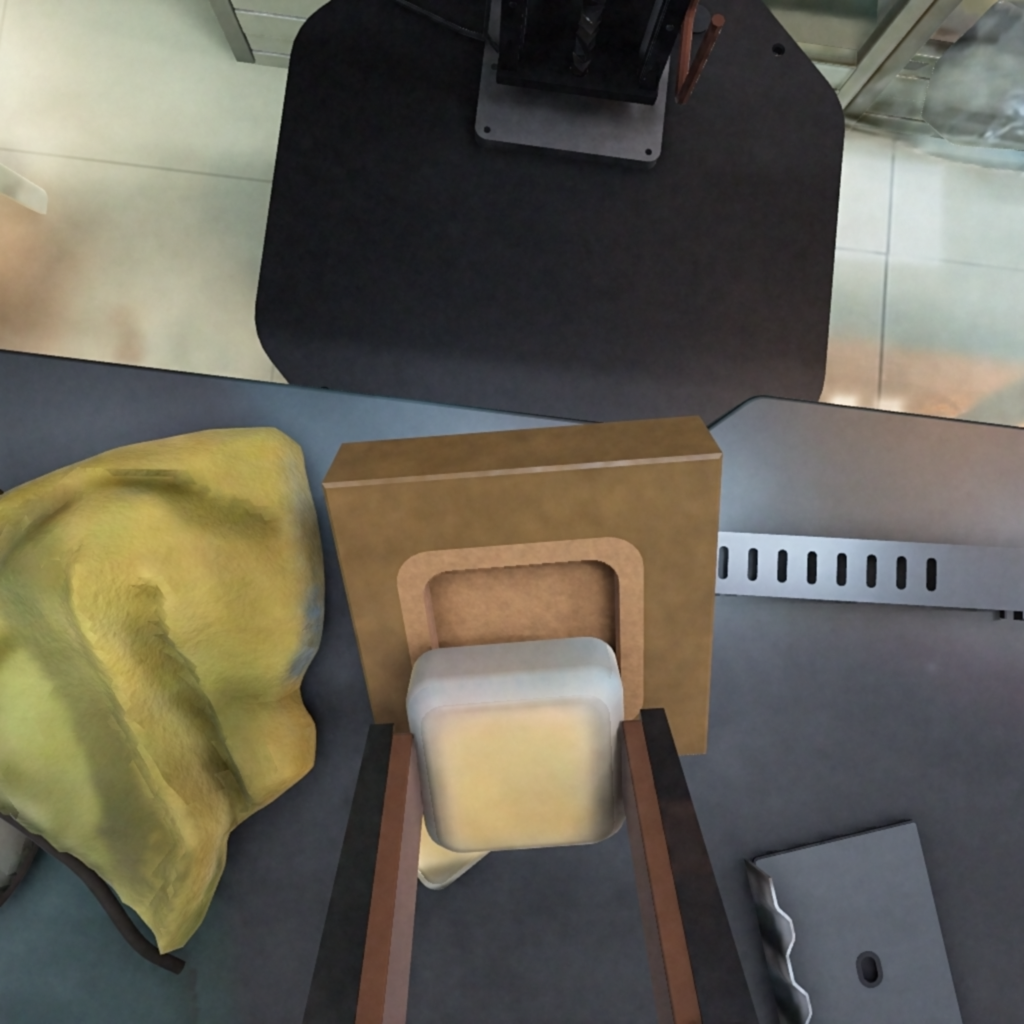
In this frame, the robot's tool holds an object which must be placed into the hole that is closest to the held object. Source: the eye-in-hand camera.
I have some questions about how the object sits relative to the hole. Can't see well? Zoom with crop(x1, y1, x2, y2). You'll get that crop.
crop(180, 420, 640, 880)
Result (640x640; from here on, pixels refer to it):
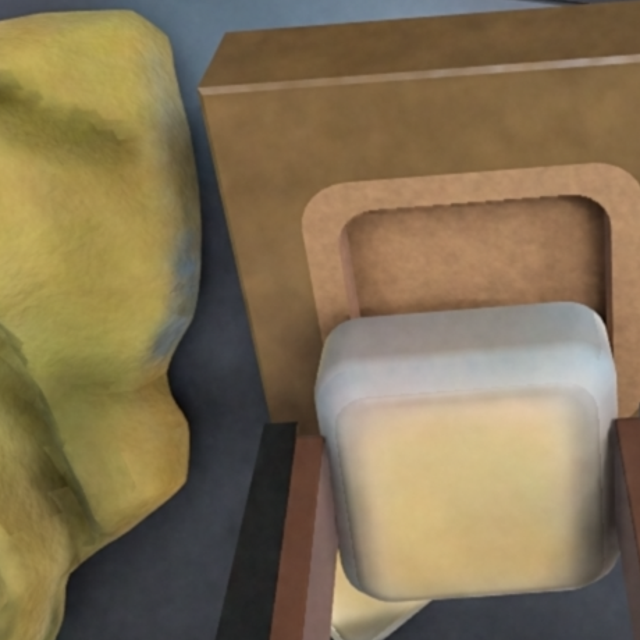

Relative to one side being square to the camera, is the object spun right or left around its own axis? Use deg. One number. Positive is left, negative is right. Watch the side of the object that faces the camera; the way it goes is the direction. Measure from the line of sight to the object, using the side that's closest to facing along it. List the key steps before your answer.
Across its leading end, its midline runs from [336, 433] to [608, 414]
Square to the camera, that would run from [335, 426] to [608, 421]
So it's rolled about 3° left
Answer: +3

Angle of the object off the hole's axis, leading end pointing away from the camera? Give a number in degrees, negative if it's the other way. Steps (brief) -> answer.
If it were straight, the object would be seen about 44° from end-on
It's seen about 37° from end-on
Its tail end leans 44 - 37 = 7° toward the camera, so its leading end points away from the camera
Answer: +7
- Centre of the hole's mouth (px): [481, 313]
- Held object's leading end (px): [471, 424]
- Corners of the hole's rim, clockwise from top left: [332, 211], [610, 191], [614, 405], [367, 421]
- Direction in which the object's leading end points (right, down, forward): [0.00, -0.36, 0.93]
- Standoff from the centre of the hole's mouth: 21.8 mm
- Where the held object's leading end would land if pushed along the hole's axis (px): [470, 313]
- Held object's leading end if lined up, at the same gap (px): [484, 423]
